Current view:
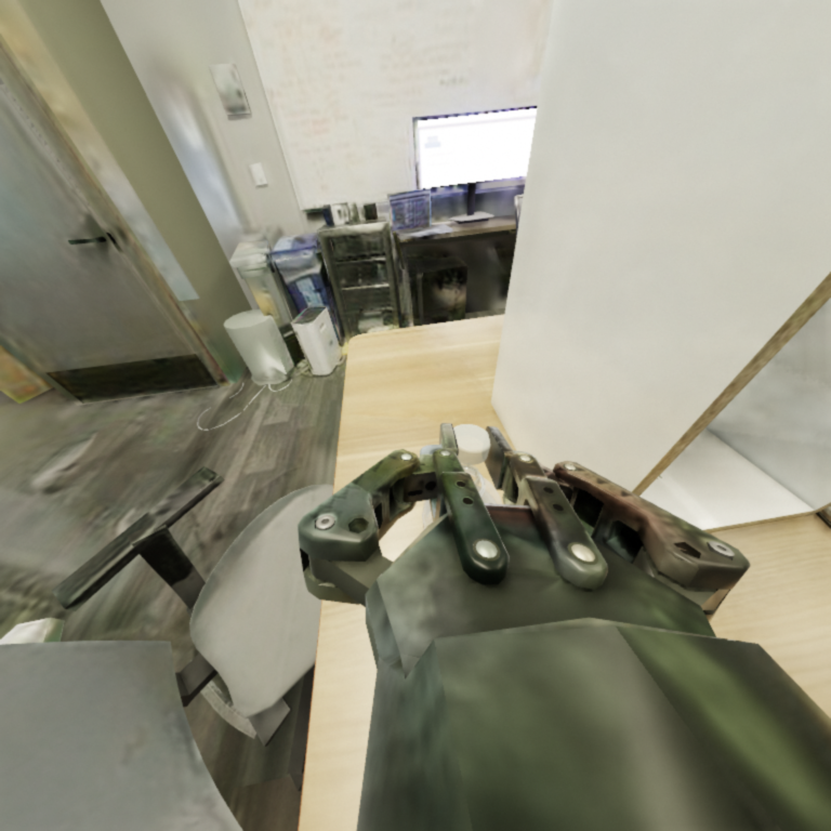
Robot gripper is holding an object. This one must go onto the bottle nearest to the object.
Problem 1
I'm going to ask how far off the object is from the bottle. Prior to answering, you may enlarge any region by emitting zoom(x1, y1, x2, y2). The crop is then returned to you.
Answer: zoom(420, 420, 530, 530)
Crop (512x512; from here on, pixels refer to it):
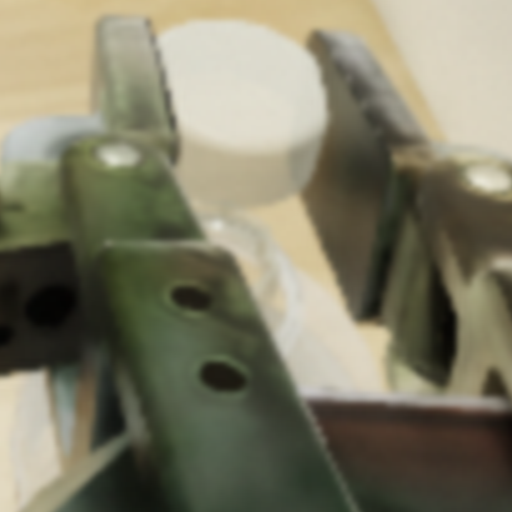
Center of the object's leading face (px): [222, 137]
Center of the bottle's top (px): [211, 251]
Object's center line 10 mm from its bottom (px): [235, 83]
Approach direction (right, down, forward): [0.07, 0.73, 0.68]
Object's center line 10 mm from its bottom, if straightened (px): [227, 88]
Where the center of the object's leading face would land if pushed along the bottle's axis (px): [212, 246]
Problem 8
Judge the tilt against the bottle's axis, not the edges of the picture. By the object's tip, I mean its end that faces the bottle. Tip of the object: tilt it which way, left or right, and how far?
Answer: 5° to the right
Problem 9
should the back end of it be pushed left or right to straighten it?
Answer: left
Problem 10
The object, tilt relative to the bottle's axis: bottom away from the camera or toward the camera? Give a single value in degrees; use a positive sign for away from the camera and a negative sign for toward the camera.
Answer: -6
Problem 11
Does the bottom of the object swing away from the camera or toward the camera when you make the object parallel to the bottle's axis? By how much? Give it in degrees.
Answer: 6° away
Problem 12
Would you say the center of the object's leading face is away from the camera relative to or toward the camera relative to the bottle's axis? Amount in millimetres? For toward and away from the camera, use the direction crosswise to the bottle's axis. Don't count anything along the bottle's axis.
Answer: 0.8 mm away
